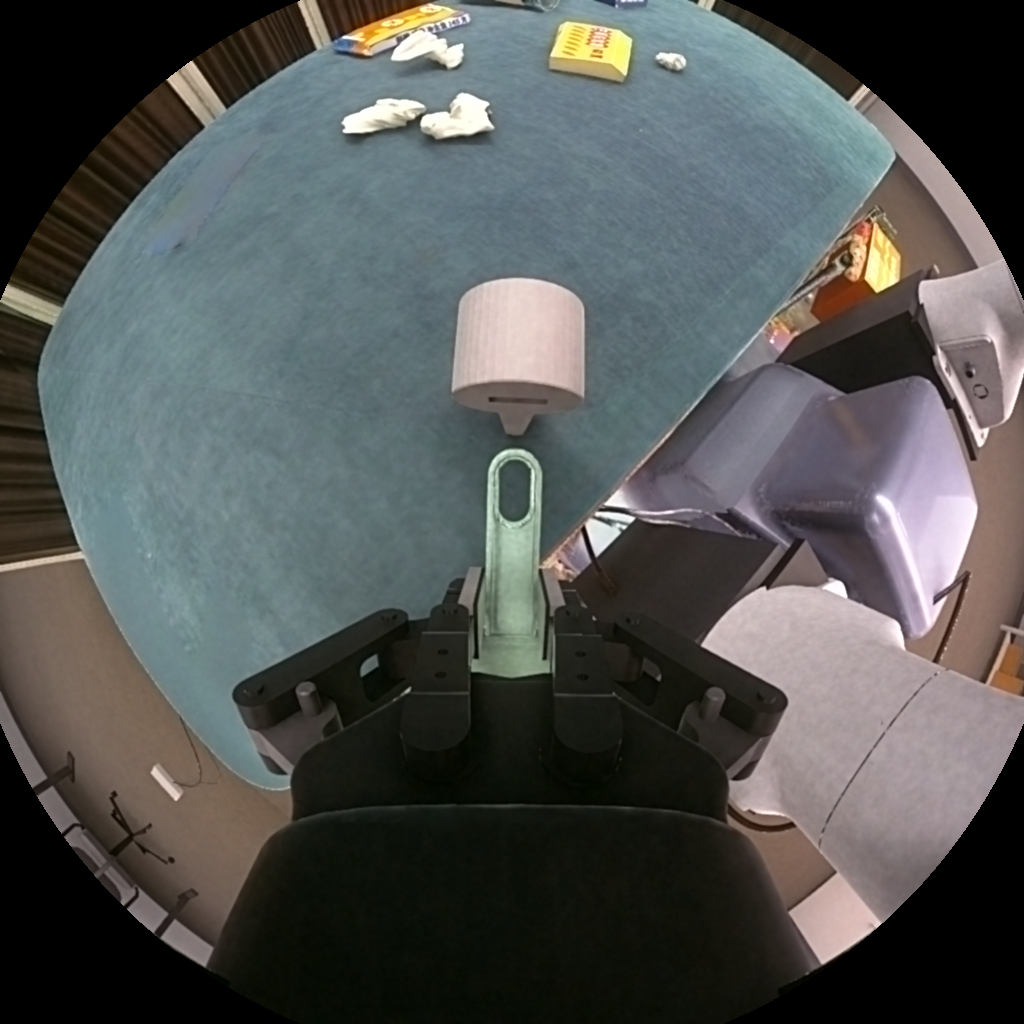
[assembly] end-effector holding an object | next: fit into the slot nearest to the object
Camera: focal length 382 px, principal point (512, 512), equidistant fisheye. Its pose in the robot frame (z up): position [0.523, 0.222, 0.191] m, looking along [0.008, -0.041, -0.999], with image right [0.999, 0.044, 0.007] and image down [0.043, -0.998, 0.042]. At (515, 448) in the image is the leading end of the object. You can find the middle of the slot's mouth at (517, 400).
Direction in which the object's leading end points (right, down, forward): [0.03, -0.98, -0.22]
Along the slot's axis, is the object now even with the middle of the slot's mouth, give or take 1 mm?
No
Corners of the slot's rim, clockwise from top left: (486, 396), (548, 399), (546, 404), (488, 402)
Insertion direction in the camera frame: [0.04, -1.00, -0.04]
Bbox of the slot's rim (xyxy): [486, 396, 548, 404]
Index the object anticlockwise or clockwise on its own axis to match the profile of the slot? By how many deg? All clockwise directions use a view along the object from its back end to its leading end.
0°
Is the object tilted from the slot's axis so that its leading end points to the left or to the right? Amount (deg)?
1° left
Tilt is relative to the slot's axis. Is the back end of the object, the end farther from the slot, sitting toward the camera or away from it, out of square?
Away from it
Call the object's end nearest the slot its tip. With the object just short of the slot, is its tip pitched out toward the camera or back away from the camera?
Out toward the camera
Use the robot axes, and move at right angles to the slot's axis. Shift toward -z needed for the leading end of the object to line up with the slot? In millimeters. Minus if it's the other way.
-6.0
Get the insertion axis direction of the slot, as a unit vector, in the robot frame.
[0.00, 1.00, 0.00]
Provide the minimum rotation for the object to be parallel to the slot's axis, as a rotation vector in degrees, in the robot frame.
[-10, 0, -1]
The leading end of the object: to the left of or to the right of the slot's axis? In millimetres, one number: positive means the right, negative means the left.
0.1
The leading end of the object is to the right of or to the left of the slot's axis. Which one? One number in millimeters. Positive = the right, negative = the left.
0.1
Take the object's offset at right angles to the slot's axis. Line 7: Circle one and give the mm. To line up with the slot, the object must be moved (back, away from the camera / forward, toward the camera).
Forward, toward the camera, 6.0 mm
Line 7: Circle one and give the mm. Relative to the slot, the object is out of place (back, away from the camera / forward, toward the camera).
Back, away from the camera, 6.0 mm
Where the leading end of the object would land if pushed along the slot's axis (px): (517, 404)
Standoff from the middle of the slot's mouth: 17.3 mm
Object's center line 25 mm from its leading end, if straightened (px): (513, 514)
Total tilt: 10°
